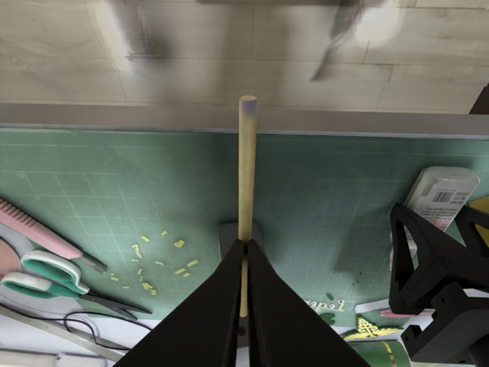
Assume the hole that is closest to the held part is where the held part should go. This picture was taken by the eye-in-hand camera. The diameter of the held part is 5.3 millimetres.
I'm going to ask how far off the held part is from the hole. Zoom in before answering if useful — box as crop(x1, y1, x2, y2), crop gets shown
crop(180, 250, 280, 350)
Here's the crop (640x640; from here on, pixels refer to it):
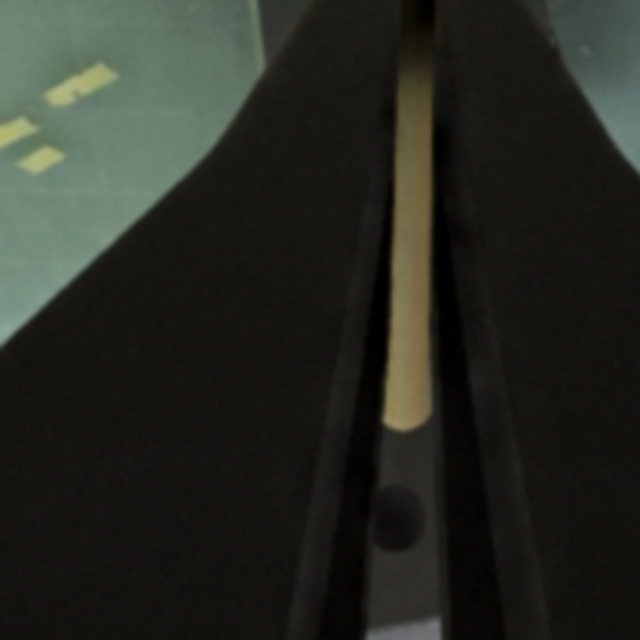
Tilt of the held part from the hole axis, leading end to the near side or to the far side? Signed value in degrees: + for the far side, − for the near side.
0
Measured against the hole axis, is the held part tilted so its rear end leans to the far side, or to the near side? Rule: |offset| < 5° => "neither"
neither
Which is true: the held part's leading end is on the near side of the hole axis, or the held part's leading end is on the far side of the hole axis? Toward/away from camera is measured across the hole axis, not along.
Far side
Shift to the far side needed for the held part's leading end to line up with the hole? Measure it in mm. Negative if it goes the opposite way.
-2
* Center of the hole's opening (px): x=395, y=518
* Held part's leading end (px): x=403, y=402
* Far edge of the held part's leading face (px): x=403, y=373
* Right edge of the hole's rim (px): x=427, y=518
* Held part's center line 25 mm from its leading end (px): x=407, y=256
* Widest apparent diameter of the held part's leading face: 60 px
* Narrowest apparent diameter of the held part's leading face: 57 px
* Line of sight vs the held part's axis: 25°
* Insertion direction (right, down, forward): [-0.01, 0.79, 0.61]
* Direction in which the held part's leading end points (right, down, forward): [-0.02, 0.79, 0.61]
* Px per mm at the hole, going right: 10.2
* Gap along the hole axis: 20 mm
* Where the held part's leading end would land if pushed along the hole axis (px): x=401, y=497
